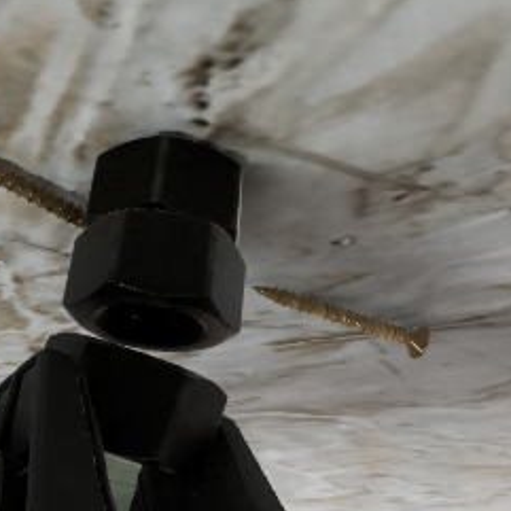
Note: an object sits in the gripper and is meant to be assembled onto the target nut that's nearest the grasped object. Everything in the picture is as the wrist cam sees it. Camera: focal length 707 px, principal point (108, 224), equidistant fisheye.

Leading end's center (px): (140, 359)
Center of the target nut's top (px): (149, 327)
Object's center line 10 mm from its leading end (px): (114, 434)
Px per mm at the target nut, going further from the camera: 2.6
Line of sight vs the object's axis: 85 degrees
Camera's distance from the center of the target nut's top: 9.2 cm
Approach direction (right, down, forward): [0.16, -0.87, 0.46]
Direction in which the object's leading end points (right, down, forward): [0.34, -0.91, 0.25]
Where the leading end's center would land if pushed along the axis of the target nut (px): (146, 322)
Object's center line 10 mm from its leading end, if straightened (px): (128, 436)
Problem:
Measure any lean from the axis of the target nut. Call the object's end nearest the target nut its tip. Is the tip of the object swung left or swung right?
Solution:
It's swung right.
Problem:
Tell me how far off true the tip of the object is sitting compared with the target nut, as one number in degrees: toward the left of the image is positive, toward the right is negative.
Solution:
-11°
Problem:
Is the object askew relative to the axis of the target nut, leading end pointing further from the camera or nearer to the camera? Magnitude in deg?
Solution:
Nearer, 12 degrees
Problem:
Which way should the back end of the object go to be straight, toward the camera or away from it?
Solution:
Toward the camera, by 12°.
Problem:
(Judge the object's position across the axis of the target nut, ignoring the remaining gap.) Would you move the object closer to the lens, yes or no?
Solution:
No
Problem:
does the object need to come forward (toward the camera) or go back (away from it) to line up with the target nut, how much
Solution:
back, 1.6 mm
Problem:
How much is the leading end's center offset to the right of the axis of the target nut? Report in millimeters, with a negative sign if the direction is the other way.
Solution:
-0.5
